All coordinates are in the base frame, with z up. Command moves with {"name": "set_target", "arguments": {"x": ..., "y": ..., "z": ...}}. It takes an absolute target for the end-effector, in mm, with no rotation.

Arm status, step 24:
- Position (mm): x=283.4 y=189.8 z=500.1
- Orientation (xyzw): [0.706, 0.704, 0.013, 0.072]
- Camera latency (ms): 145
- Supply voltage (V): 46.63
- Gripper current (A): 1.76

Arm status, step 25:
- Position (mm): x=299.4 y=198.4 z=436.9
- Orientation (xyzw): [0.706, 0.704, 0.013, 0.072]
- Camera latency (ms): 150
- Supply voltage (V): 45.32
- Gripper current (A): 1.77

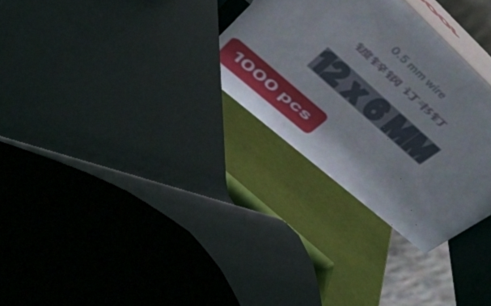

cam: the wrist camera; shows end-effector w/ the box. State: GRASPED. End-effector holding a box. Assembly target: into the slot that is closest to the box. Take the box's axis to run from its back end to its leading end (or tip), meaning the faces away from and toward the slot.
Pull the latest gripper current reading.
1.77 A
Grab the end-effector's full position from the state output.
x=299.4 y=198.4 z=436.9
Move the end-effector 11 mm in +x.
{"name": "set_target", "arguments": {"x": 310.4, "y": 198.4, "z": 436.9}}
